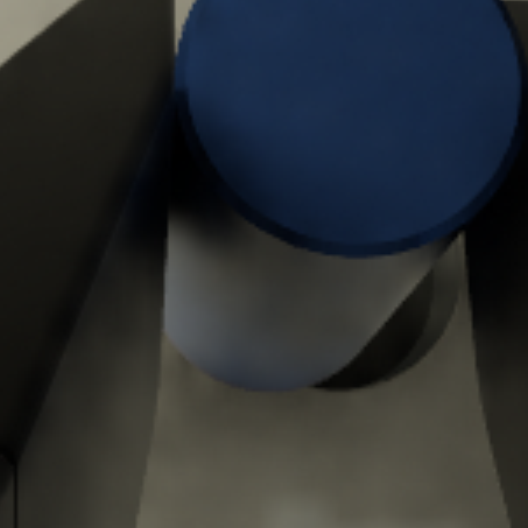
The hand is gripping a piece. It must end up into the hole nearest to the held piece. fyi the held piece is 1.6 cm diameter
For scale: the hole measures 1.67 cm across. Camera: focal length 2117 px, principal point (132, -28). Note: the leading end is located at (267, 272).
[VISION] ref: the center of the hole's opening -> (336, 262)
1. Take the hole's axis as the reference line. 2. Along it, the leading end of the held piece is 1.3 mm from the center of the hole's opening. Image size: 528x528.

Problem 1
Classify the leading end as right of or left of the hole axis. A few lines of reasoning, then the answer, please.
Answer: Leading end at (267, 272), hole at (336, 262)
Gap along the axis ≈ 1.3 mm
Pushed straight in, it lands at (266, 274)
Its miss has a component of 70.8 px left
Scale that way ≈ 14.8 px/mm
Offset = 70.8 / 14.8 = 4.8 mm
So: Left
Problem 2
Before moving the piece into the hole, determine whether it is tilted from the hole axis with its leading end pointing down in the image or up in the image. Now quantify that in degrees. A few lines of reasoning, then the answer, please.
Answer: Leading end at (267, 272)
30 mm back along its center line: (311, 172)
If it were straight, that would be at (300, 220)
The difference has a component of 48.4 px up in the image
At about 18.71 px/mm, that's 48.4 / 18.71 = 2.6 mm
Its rear end leans asin(2.6 / 30) = 5° that way, so its leading end points down in the image
So: Down, 5°
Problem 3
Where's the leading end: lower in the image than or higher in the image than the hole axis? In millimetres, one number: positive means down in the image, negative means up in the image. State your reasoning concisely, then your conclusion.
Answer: Leading end at (267, 272), hole at (336, 262)
Gap along the axis ≈ 1.3 mm
Pushed straight in, it lands at (266, 274)
Its miss has a component of 12.1 px down in the image
Scale that way ≈ 14.88 px/mm
Offset = 12.1 / 14.88 = 0.8 mm
So: 0.8
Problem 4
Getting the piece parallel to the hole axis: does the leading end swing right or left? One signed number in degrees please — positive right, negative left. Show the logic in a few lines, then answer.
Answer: Leading end at (267, 272)
30 mm back along its center line: (311, 172)
If it were straight, that would be at (300, 220)
The difference has a component of 11.7 px right
At about 18.75 px/mm, that's 11.7 / 18.75 = 0.6 mm
Its rear end leans asin(0.6 / 30) = 1° that way, so its leading end points left
So: 1
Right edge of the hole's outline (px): (461, 262)
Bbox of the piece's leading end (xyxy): [147, 155, 386, 393]
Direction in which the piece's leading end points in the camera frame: [-0.02, 0.31, 0.95]
